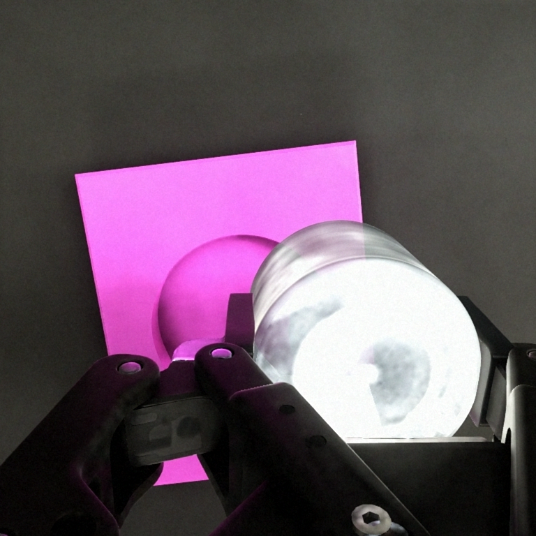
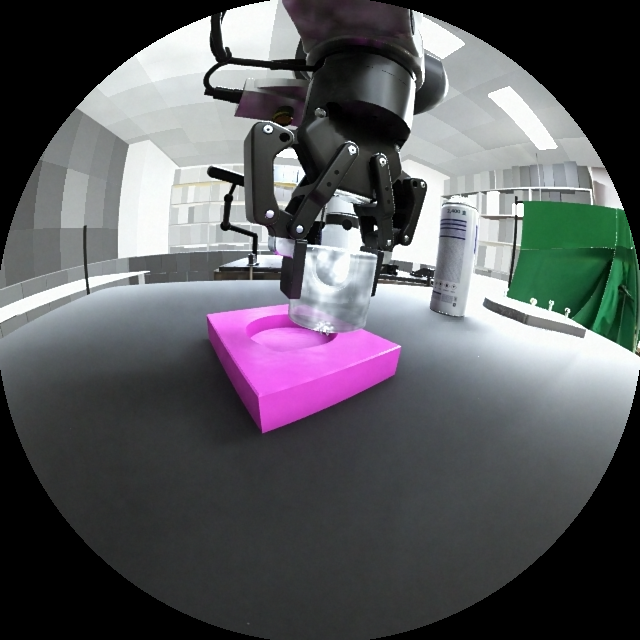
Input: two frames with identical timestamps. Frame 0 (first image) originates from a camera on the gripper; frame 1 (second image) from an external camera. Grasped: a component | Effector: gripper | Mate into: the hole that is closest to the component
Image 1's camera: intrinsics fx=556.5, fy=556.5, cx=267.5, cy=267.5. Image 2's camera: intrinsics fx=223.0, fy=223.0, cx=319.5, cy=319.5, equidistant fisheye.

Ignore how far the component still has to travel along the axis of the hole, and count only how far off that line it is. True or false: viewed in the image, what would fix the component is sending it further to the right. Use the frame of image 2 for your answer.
False
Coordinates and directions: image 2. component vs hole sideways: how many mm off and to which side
24 mm, right
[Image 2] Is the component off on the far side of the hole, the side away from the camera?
Yes
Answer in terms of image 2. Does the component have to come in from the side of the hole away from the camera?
Yes
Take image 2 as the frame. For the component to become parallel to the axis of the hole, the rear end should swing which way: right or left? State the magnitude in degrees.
left, 2.7°
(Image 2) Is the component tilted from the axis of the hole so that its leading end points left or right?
left
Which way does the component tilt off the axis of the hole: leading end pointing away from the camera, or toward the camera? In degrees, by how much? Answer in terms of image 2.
away, 2.6°
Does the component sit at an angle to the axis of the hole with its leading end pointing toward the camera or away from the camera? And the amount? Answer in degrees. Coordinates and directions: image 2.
away, 2.6°
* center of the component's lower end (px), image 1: (331, 313)
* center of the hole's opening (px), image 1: (237, 330)
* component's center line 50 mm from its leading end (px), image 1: (359, 381)
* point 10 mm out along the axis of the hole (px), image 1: (236, 340)
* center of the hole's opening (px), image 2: (290, 329)
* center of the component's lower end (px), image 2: (326, 317)
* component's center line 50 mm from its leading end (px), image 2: (335, 249)
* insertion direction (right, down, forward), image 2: [-0.07, 0.95, 0.31]
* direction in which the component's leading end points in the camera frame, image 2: [-0.12, 0.93, 0.35]
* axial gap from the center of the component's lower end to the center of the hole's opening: 3 mm
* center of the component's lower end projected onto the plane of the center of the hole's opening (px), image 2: (326, 321)
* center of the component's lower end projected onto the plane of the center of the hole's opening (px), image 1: (330, 310)
